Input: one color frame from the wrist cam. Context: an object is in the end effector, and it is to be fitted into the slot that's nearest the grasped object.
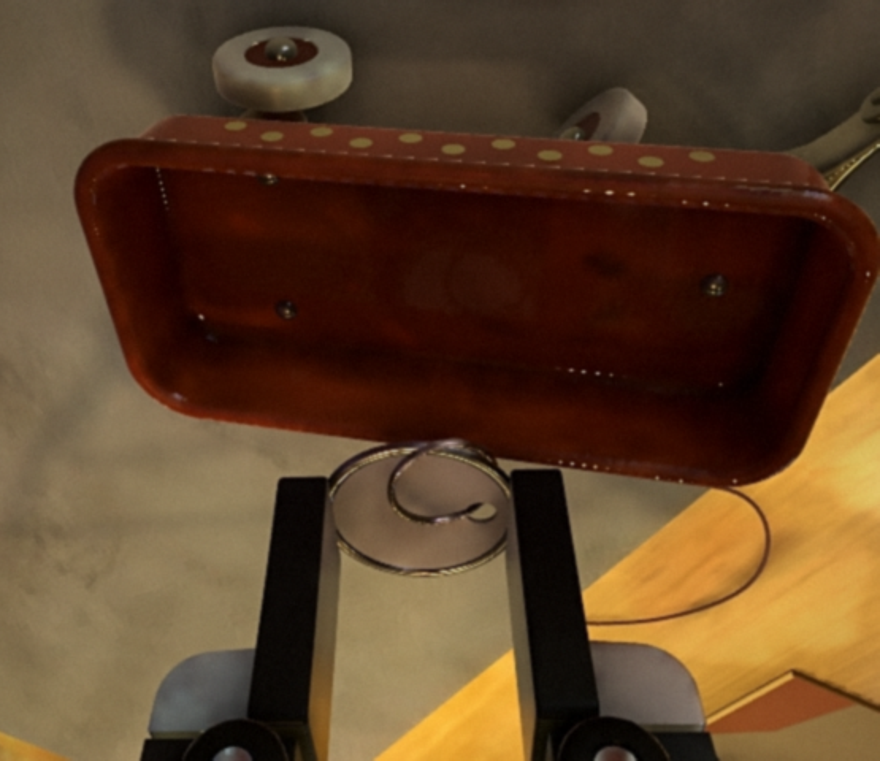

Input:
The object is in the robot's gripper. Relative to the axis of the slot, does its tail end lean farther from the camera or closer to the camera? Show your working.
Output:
Leading end at [425, 502]
10 mm back along its center line: [426, 557]
If it were straight, that would be at [413, 556]
The difference has a component of 1.6 px closer to the camera
At about 4.06 px/mm, that's 1.6 / 4.06 = 0.4 mm
Its tail end leans asin(0.4 / 10) = 2° that way, so its leading end points farther from the camera
Answer: Closer
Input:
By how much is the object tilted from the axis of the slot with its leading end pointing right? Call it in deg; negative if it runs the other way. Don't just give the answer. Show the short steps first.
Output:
Leading end at [425, 502]
10 mm back along its center line: [426, 557]
If it were straight, that would be at [413, 556]
The difference has a component of 13.0 px right
At about 7.04 px/mm, that's 13.0 / 7.04 = 1.8 mm
Its tail end leans asin(1.8 / 10) = 10° that way, so its leading end points left
Answer: -10
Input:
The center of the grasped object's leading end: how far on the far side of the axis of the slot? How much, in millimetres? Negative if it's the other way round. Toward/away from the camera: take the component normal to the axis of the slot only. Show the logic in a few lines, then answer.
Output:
Leading end at [425, 502], slot at [439, 332]
Gap along the axis ≈ 7.7 mm
Pushed straight in, it lands at [434, 464]
Its miss has a component of 129.2 px farther from the camera
Scale that way ≈ 4.79 px/mm
Offset = 129.2 / 4.79 = 27.0 mm
Answer: 27.0
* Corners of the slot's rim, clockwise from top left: [76, 162], [873, 223], [768, 485], [150, 404]
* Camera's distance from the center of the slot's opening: 12.0 cm
